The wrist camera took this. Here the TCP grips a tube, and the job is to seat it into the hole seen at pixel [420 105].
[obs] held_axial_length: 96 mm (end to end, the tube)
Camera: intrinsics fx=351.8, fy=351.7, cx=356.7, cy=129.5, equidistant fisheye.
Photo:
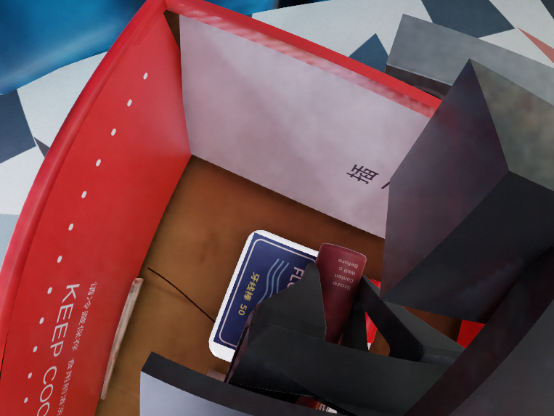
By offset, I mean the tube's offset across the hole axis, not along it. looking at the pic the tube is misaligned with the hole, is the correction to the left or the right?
to the right
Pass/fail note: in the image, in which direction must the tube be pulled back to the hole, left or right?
Right
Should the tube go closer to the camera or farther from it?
Closer
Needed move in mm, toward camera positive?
18 mm
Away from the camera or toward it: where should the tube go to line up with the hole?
Toward it
